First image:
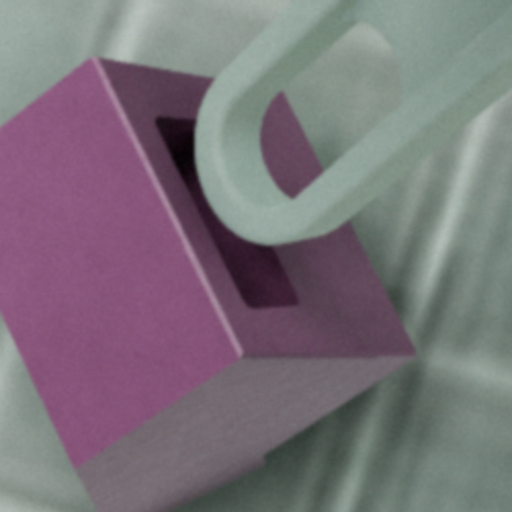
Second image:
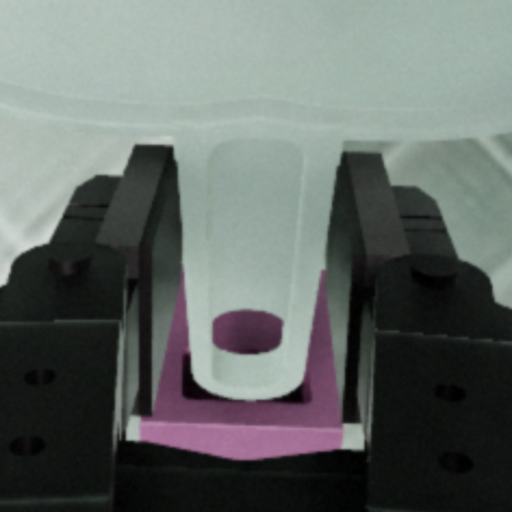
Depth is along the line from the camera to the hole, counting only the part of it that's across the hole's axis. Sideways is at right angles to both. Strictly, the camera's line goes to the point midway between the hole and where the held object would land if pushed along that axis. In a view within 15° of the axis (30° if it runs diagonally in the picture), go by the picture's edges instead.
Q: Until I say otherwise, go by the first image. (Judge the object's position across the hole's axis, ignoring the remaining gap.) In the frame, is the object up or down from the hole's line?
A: It's up from the line in the frame.
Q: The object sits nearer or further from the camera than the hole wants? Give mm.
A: Nearer, 3 mm.
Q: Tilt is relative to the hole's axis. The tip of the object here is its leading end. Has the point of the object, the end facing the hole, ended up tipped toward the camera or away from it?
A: Away from it
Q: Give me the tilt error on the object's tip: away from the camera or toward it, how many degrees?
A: Away from the camera, 11°
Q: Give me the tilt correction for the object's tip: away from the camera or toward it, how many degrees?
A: Toward the camera, 11°
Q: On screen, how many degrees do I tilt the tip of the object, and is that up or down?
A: 5°, up
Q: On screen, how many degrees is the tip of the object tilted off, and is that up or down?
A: 5°, down
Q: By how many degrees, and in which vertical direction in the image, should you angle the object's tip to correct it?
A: 5° up
